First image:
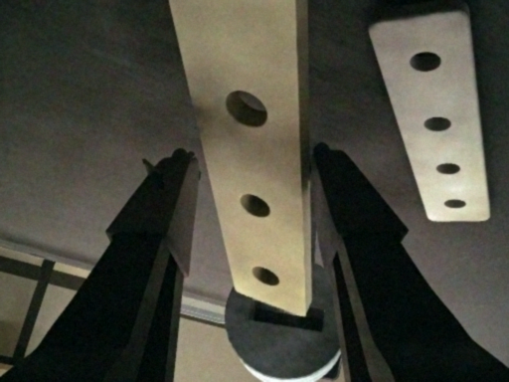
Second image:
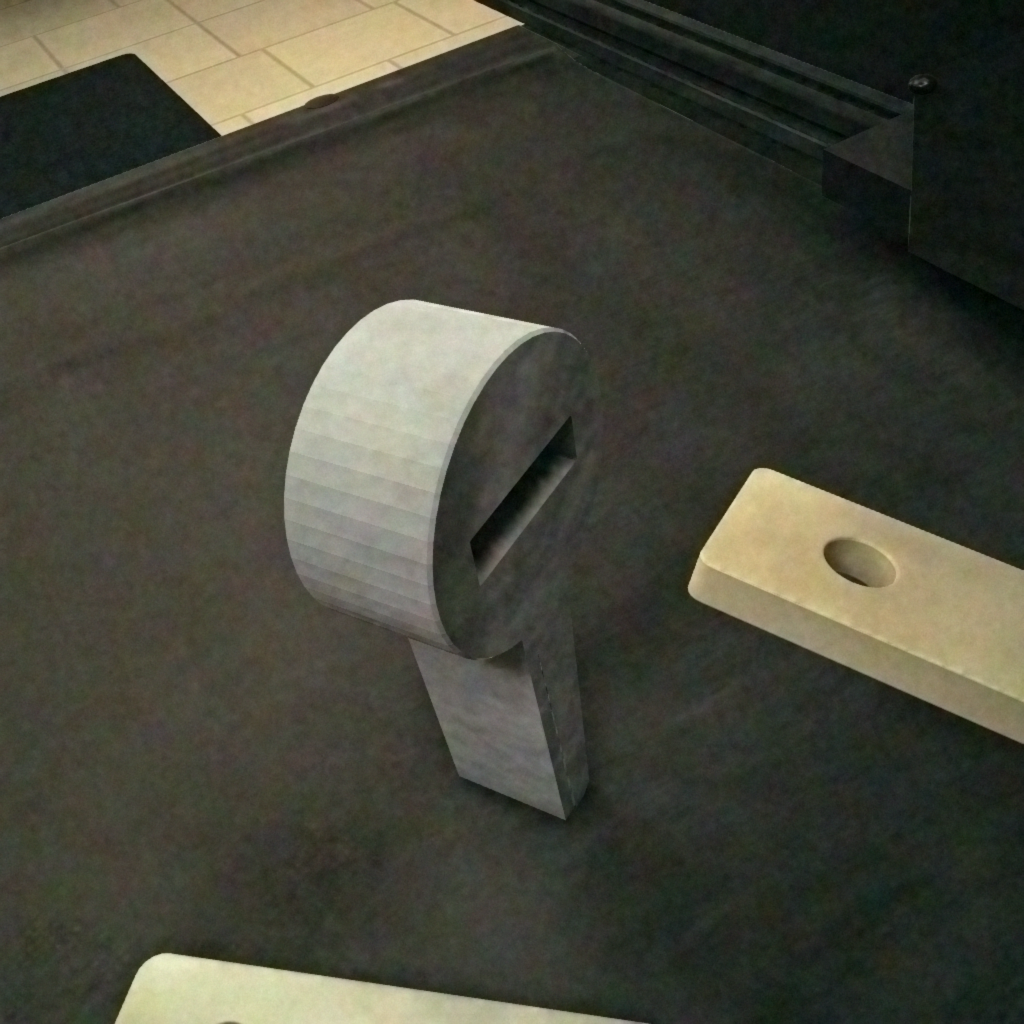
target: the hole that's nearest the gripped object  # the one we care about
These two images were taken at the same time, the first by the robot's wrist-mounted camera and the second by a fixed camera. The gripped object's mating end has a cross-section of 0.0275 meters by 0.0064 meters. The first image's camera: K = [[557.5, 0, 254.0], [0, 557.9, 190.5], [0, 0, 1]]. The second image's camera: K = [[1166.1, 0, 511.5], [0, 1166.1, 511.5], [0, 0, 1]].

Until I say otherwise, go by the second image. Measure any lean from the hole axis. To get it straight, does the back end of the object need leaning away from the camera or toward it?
Toward the camera
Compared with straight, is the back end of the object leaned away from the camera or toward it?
Away from the camera
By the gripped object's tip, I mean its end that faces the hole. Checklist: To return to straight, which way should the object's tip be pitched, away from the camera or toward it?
The tip should be pitched 12° away from the camera.
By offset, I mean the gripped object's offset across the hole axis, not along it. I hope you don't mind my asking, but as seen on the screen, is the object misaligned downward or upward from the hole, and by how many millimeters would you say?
Upward, 3.4 mm
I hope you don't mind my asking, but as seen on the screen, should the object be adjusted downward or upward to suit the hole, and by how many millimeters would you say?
Downward, 3.4 mm
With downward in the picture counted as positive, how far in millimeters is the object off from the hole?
-3.4 mm
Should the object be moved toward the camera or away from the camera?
toward the camera
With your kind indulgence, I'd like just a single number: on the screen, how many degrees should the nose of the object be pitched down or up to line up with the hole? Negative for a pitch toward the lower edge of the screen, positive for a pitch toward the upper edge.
-8°
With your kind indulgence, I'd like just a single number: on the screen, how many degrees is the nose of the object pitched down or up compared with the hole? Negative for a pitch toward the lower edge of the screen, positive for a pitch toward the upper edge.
+8°
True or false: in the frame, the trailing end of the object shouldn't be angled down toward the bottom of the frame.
True
